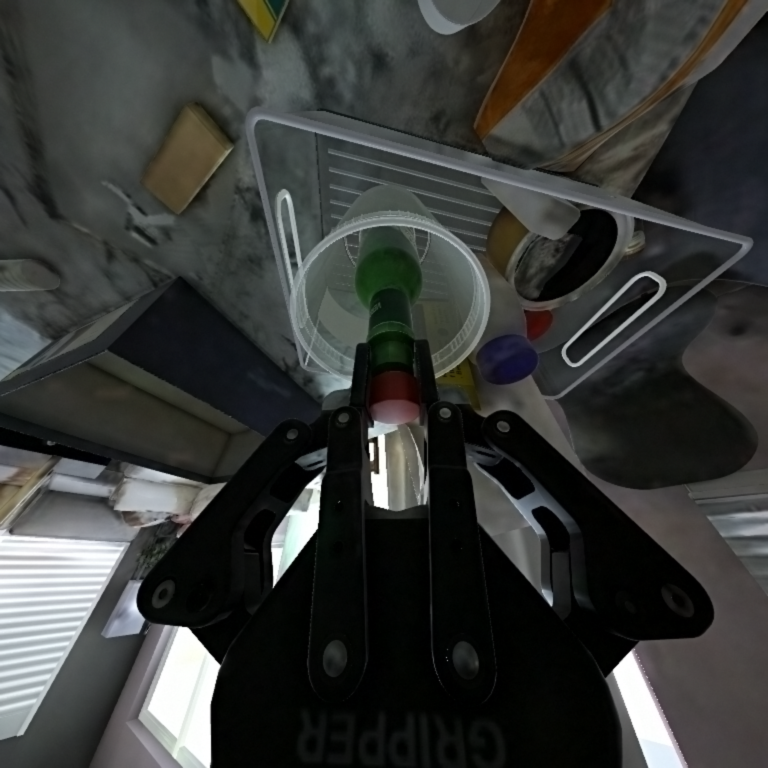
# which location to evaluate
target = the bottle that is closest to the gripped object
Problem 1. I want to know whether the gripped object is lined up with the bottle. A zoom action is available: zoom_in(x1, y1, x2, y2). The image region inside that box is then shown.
zoom_in(330, 340, 430, 440)
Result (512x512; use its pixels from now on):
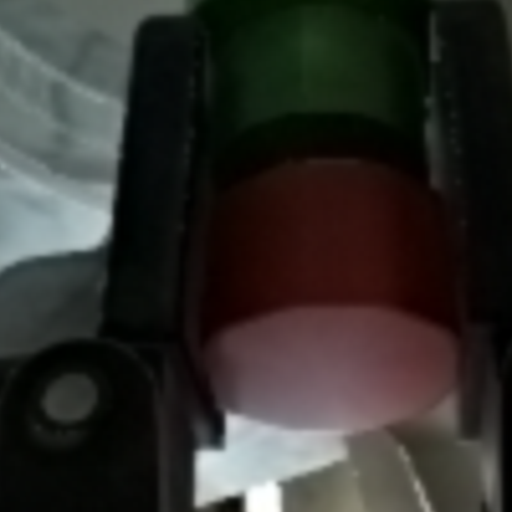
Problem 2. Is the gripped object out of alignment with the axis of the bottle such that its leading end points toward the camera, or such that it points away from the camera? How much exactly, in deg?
2° toward
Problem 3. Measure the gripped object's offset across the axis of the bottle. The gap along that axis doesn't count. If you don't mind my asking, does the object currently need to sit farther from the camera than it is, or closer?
closer
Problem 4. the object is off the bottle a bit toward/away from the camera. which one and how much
away, 3.7 mm
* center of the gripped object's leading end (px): (327,237)
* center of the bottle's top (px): (318,188)
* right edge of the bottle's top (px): (431,184)
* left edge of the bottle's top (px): (206,192)
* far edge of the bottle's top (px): (321,255)
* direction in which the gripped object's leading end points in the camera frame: [0.00, -0.80, 0.60]
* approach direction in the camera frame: [0.00, -0.78, 0.62]
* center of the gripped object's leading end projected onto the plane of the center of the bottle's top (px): (326,213)
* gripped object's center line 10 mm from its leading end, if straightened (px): (330,327)
